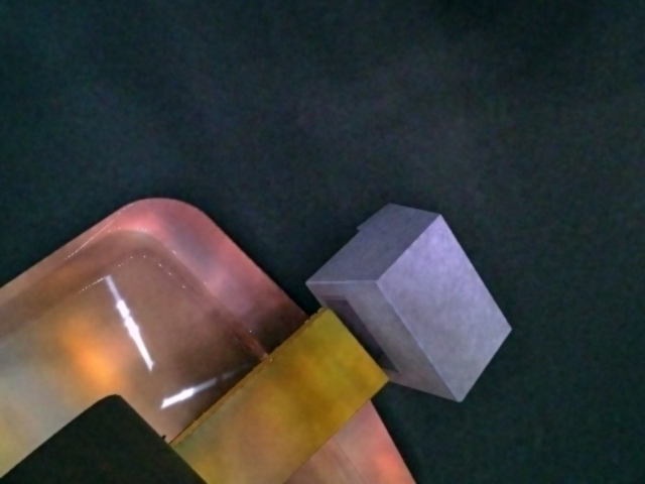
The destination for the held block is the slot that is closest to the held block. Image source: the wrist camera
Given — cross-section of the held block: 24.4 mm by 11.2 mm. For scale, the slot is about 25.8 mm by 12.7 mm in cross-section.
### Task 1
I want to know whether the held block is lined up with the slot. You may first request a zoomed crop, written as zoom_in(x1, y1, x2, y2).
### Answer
zoom_in(130, 214, 400, 484)
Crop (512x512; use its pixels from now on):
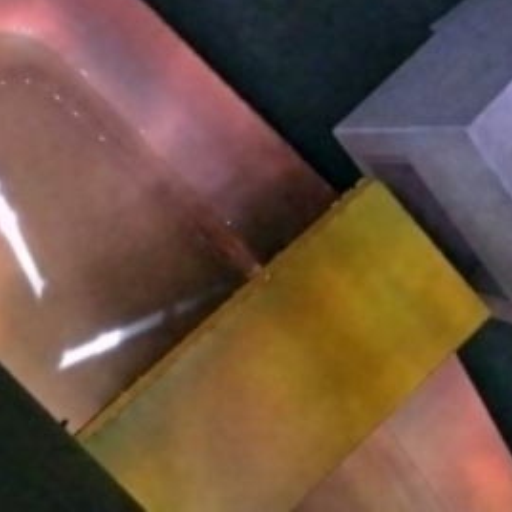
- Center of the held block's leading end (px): [425, 242]
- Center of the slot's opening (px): [435, 230]
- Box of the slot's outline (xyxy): [365, 162, 509, 300]
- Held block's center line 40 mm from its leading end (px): [205, 448]
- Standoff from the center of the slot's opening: 3.3 mm
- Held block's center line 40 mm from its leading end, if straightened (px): [216, 473]
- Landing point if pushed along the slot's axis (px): [440, 226]
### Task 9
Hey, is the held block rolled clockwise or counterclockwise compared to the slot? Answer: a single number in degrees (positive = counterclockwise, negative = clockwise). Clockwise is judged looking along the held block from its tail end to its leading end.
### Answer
13
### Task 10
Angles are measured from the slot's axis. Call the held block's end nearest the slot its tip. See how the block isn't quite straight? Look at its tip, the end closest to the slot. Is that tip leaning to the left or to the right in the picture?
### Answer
Right
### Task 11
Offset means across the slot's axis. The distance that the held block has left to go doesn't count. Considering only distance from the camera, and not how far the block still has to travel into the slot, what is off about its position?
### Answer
It is too close to the camera
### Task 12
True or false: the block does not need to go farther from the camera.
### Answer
False
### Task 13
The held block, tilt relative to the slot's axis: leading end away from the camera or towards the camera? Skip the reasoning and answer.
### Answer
Towards
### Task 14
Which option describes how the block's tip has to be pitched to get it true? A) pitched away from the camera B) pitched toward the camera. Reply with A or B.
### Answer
A
